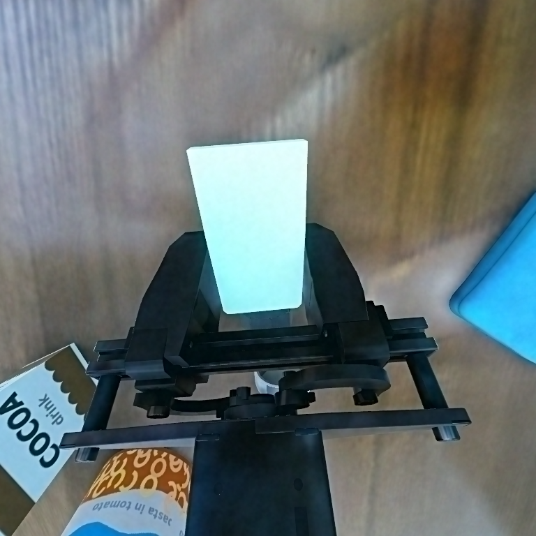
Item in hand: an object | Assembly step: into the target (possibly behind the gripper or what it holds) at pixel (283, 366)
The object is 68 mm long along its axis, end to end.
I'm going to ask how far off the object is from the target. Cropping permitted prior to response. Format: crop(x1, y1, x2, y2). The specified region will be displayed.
crop(140, 150, 460, 470)
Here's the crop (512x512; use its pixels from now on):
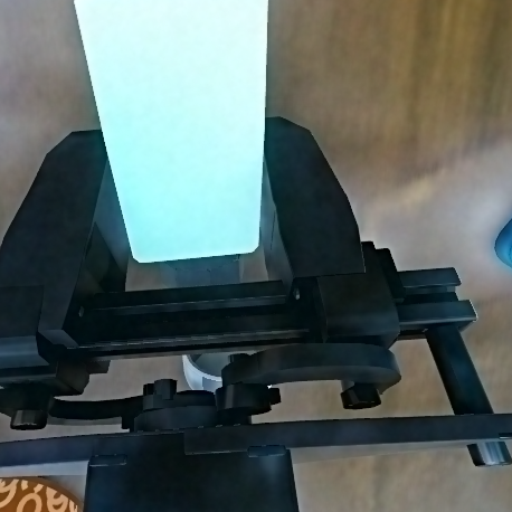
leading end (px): (203, 275)
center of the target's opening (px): (229, 346)
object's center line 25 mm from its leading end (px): (195, 186)
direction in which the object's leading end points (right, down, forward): [0.08, 0.96, 0.28]
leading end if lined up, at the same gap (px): (224, 268)
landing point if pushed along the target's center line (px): (209, 354)
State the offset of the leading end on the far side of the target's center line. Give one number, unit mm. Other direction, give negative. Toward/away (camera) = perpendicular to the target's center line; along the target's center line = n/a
-3.3
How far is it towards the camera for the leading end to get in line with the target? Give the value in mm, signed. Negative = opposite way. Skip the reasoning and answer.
-3.3
